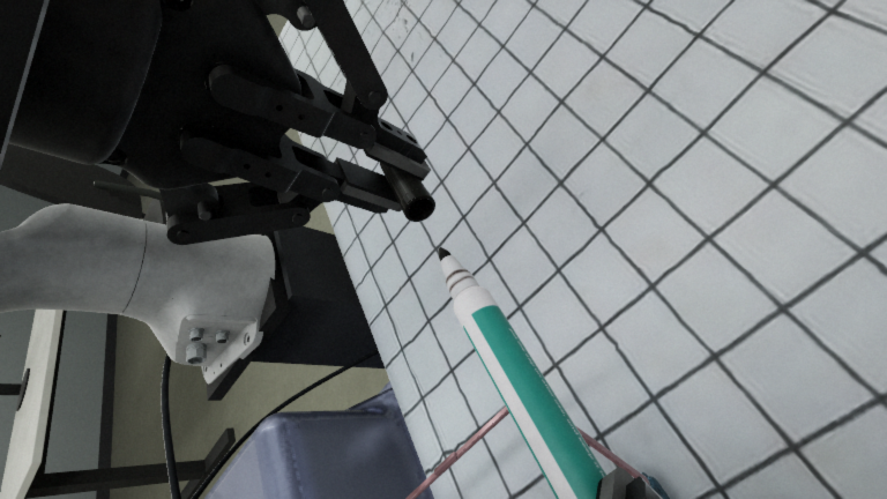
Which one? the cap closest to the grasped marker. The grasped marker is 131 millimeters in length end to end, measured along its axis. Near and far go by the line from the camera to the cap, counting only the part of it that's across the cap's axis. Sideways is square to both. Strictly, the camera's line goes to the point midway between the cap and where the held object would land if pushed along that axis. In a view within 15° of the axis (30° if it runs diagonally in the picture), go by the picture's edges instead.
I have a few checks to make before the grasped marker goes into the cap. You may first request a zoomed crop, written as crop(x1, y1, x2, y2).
crop(370, 190, 500, 320)
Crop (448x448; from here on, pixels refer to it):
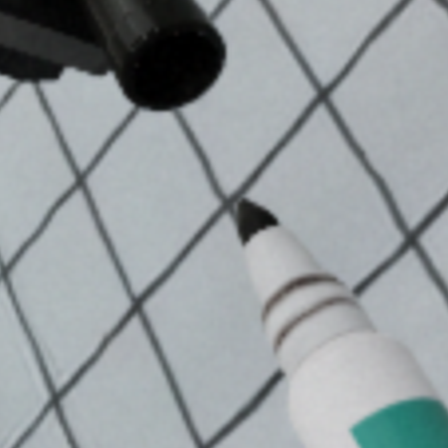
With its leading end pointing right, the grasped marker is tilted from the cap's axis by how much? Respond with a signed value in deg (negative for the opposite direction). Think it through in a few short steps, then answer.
Leading end at x=242, y=202
30 mm back along its center line: x=344, y=375
If it were straight, that would be at x=343, y=373
The difference has a component of 0.5 px right
At about 8.61 px/mm, that's 0.5 / 8.61 = 0.1 mm
Its rear end leans asin(0.1 / 30) = 0° that way
=> 0
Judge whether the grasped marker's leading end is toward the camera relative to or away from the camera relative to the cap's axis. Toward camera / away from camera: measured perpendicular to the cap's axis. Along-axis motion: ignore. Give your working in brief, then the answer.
Leading end at x=242, y=202, cap at x=175, y=69
Gap along the axis ≈ 29.6 mm
Pushed straight in, it lands at x=159, y=62
Its miss has a component of 13.6 px toward the camera
Scale that way ≈ 5.1 px/mm
Offset = 13.6 / 5.1 = 2.7 mm
=> Toward
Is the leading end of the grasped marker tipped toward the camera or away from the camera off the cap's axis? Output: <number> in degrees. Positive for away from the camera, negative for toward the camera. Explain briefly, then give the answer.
If it were straight, the grasped marker would be seen about 50° from end-on
It's seen about 51° from end-on
Its rear end leans 51 - 50 = 1° away from the camera, so its leading end points toward the camera
=> -1
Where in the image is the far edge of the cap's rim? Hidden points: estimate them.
x=191, y=96
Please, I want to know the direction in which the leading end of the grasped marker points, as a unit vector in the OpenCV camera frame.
[-0.40, -0.67, 0.62]
